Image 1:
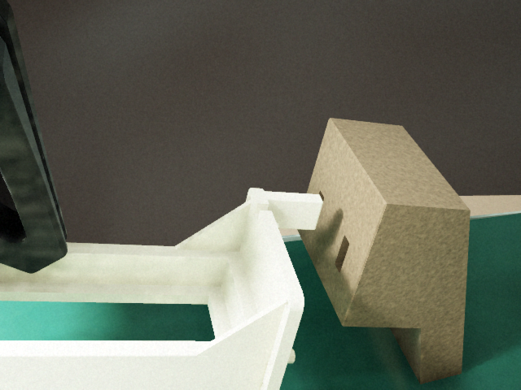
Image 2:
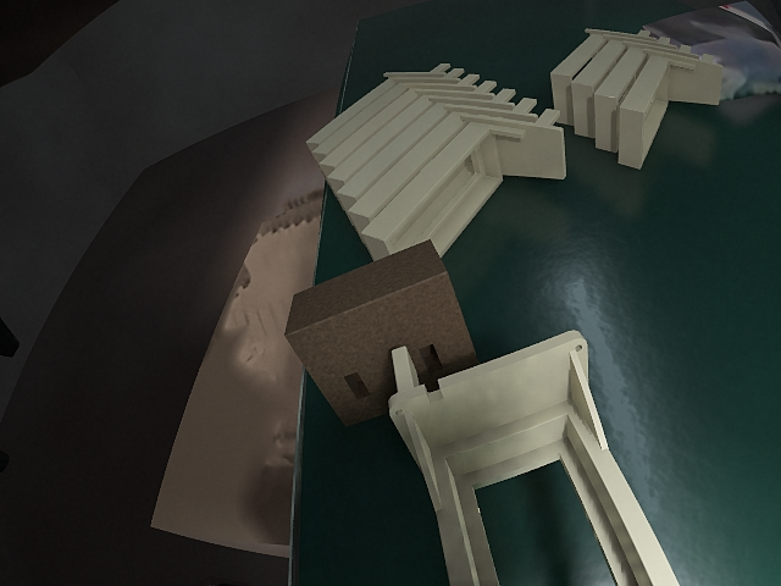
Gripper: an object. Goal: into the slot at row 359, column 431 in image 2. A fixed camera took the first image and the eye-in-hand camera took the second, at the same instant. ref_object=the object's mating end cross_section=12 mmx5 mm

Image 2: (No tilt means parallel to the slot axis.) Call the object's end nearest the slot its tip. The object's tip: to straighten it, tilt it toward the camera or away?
Away, by 2°.

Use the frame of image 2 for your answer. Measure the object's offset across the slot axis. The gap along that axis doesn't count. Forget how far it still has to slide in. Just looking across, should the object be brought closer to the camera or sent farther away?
farther away

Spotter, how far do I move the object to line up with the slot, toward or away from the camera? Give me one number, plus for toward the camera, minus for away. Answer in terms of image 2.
-10 mm

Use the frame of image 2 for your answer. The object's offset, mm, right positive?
-9 mm

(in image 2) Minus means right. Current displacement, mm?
9 mm
